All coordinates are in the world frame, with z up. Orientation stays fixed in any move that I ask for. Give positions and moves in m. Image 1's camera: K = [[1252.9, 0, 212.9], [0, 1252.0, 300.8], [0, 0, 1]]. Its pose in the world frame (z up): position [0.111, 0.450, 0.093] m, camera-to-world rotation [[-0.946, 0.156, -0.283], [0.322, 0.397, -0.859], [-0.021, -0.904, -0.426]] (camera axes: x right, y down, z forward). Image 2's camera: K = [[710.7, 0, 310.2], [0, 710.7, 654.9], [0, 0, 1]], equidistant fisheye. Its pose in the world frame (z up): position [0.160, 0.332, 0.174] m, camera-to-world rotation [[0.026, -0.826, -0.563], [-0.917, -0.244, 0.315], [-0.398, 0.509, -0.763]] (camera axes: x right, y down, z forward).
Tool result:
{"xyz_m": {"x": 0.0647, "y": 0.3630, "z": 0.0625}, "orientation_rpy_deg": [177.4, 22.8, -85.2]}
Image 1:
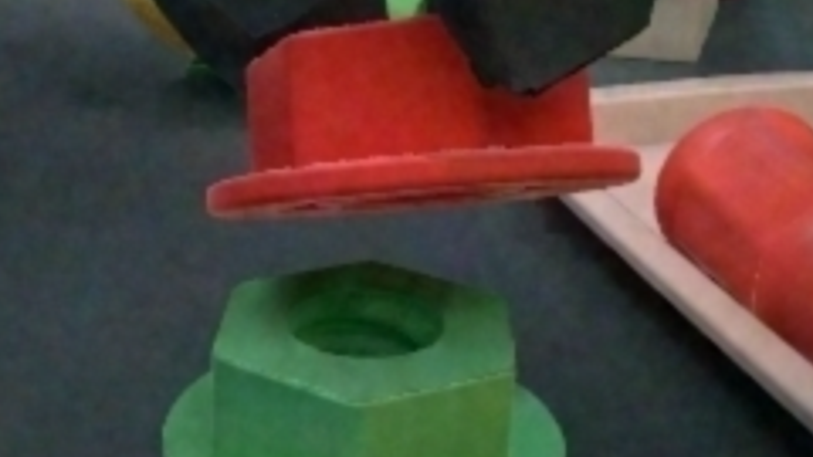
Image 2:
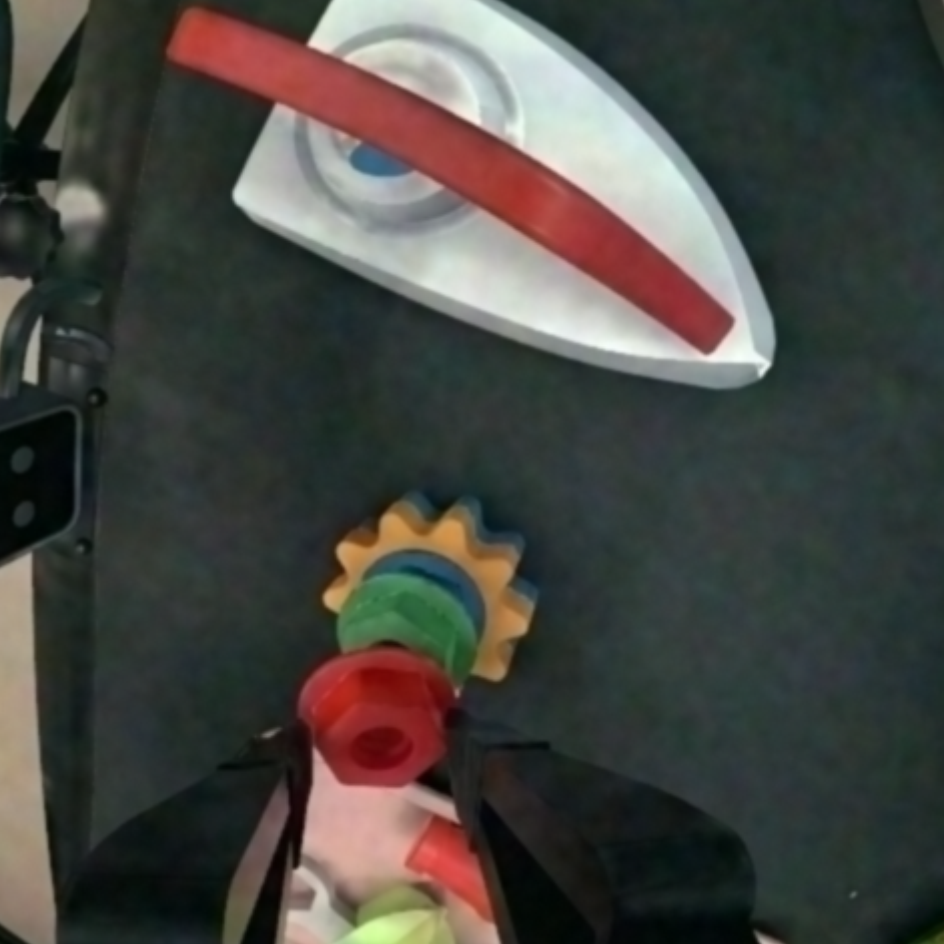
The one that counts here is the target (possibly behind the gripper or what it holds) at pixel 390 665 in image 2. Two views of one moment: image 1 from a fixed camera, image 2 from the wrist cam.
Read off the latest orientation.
[177.4, 22.8, -85.2]

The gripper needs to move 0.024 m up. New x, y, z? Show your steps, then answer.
Now at {"x": 0.0647, "y": 0.3630, "z": 0.0625}
Move by {"x": 0.0000, "y": 0.0000, "z": 0.0240}
x: 0.0647 + 0.0000 = 0.0647
y: 0.3630 + 0.0000 = 0.3630
z: 0.0625 + 0.0240 = 0.0865
So: {"x": 0.0647, "y": 0.3630, "z": 0.0865}

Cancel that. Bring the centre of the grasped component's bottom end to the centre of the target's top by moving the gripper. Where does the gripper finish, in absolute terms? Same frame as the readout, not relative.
{"x": 0.0695, "y": 0.3636, "z": 0.0528}
